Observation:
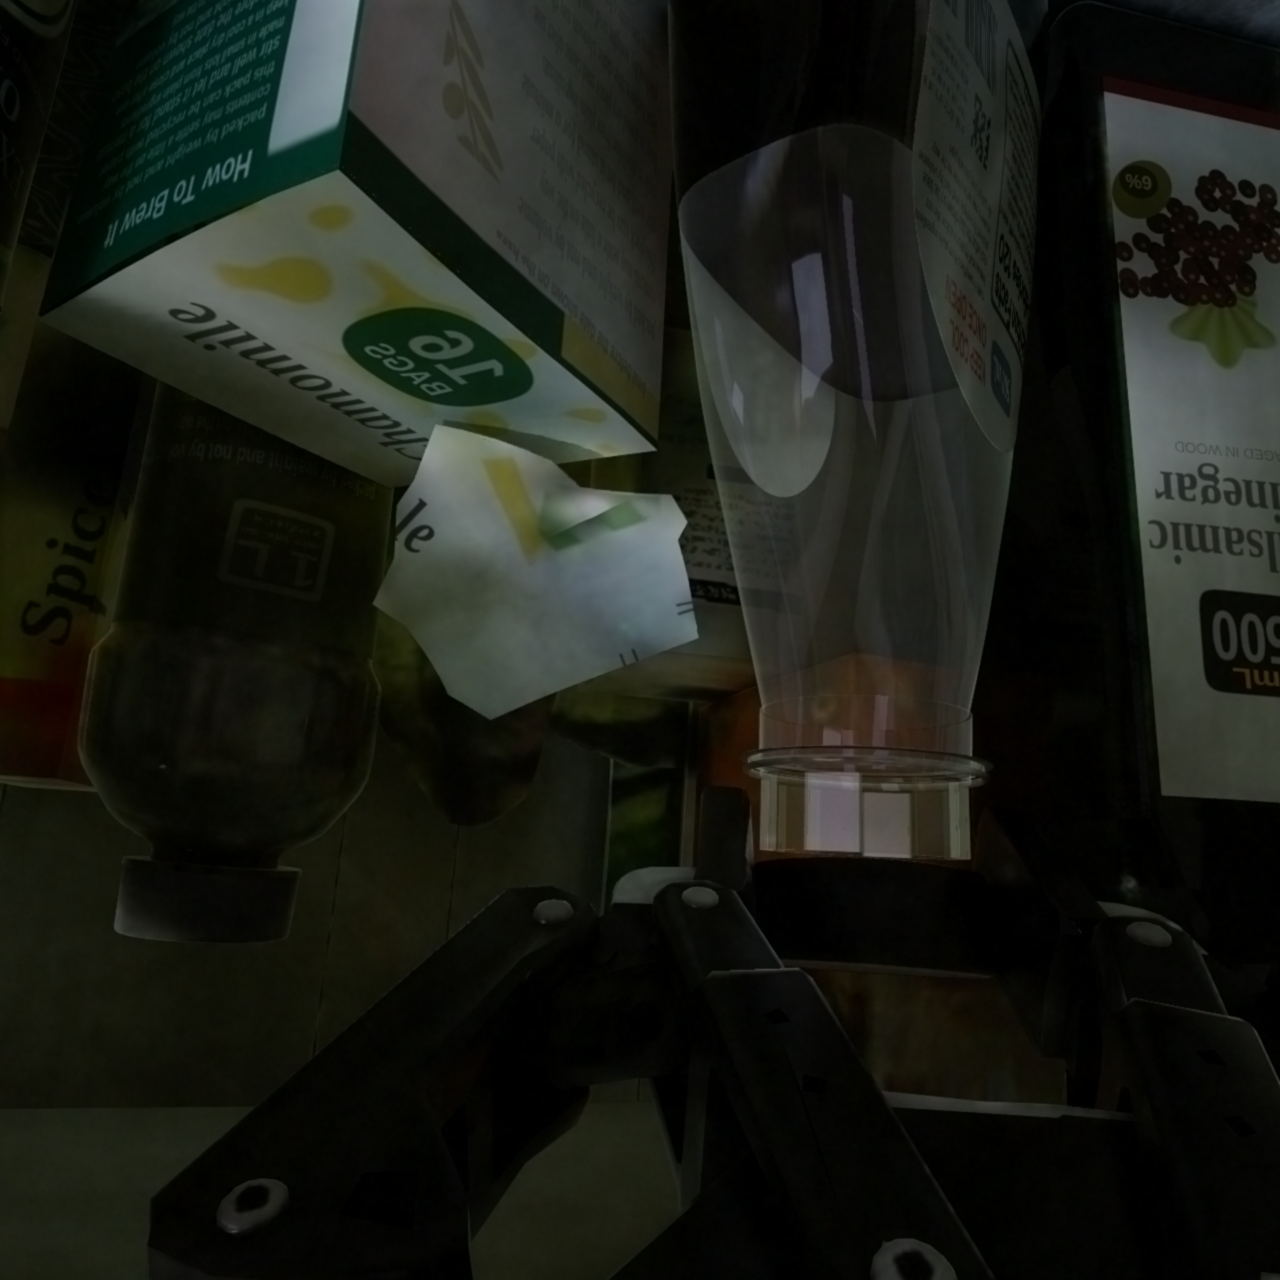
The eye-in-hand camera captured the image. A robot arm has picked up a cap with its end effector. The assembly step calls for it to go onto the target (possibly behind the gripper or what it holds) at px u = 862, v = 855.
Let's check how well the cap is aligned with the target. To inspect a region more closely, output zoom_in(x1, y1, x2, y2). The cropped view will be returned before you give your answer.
zoom_in(700, 770, 1050, 1120)
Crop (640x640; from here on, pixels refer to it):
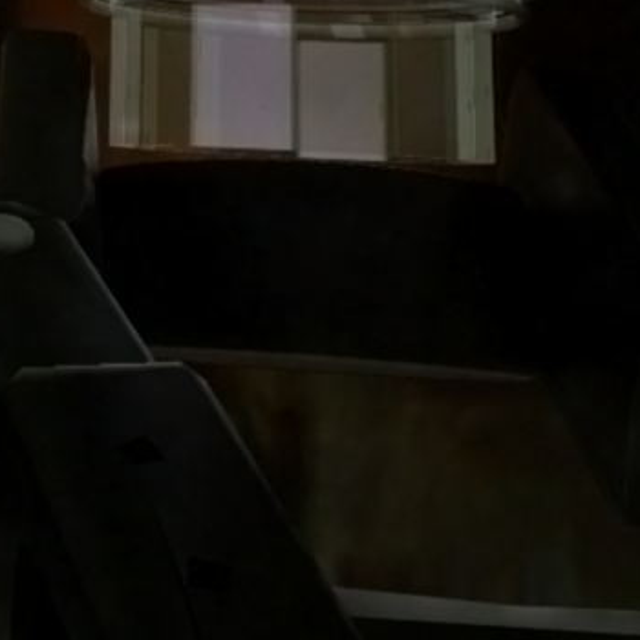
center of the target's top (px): (296,156)
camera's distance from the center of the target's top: 16.2 cm
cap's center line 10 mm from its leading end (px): (301,302)
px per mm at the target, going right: 11.5
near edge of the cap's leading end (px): (298,158)
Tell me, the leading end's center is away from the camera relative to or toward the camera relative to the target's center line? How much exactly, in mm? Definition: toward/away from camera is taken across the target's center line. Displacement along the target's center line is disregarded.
Hard to tell from this view: probably between 8.0 mm toward and 20.0 mm away. A closer look or another angle would help.
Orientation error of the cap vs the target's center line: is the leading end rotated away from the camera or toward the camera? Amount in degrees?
6° away
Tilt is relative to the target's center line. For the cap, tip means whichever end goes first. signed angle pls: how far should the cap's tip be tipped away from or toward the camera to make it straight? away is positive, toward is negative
-6°
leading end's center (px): (299,187)
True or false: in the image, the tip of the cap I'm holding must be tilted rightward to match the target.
True
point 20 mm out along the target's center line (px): (294,393)
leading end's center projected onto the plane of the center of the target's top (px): (299,157)
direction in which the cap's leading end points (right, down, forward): [0.06, -0.94, 0.34]
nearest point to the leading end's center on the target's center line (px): (295,186)
